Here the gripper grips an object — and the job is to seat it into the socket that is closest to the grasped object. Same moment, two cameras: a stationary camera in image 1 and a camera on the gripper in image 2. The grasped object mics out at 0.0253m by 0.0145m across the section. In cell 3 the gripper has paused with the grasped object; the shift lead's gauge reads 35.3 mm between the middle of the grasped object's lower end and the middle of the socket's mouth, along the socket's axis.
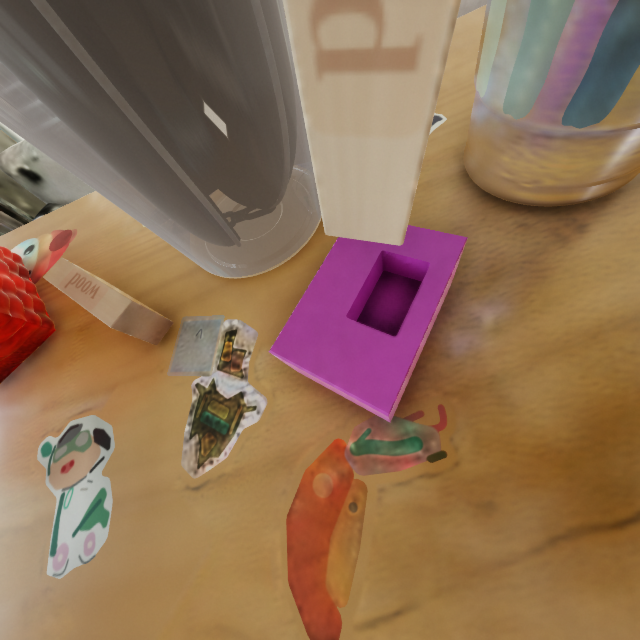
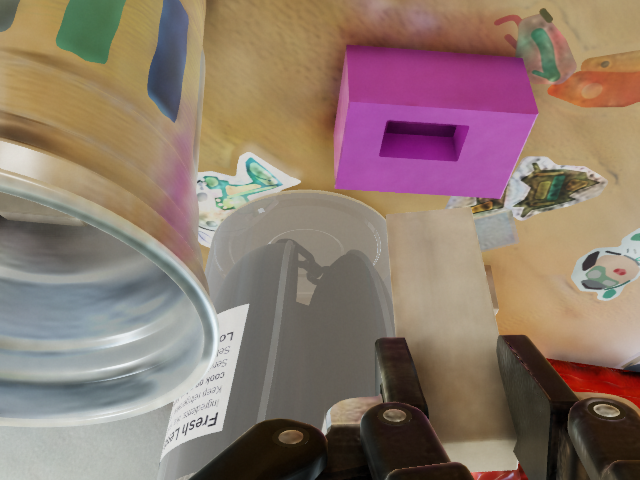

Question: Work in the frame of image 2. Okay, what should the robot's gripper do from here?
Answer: Swing the object's rear end 7 deg away from the camera, pivoting on its leading end. Turn it 13 deg clockwise, as seen from its rear end. Shift the object 2.0 mm right and 1.6 mm towards the camera. Then push it straight in.
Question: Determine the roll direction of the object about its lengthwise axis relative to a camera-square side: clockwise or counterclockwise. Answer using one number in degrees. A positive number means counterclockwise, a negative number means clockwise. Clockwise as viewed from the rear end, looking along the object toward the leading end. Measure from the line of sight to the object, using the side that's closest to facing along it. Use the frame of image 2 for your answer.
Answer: -5
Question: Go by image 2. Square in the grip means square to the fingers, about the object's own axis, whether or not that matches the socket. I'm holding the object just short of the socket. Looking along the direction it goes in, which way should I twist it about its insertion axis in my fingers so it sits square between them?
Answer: Clockwise
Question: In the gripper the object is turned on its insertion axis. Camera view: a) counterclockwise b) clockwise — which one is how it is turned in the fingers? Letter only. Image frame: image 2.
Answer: a
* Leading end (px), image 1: [376, 191]
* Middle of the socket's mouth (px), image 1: [388, 290]
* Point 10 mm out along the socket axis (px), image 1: [387, 271]
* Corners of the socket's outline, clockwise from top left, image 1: [381, 250], [431, 262], [395, 337], [345, 317]
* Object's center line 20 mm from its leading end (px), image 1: [385, 60]
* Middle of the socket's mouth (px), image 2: [423, 141]
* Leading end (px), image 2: [428, 227]
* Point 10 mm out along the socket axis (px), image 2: [426, 163]
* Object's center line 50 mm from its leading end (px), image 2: [448, 363]
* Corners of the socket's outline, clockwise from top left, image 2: [386, 120], [469, 125], [457, 161], [378, 156]
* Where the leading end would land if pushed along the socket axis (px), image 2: [417, 145]
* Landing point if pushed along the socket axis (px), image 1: [383, 284]
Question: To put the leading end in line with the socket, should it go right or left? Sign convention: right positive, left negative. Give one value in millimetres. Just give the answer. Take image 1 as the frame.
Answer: 1.2
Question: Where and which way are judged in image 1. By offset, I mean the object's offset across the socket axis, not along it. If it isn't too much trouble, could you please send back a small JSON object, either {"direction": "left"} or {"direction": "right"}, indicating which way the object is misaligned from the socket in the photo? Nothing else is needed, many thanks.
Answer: {"direction": "left"}
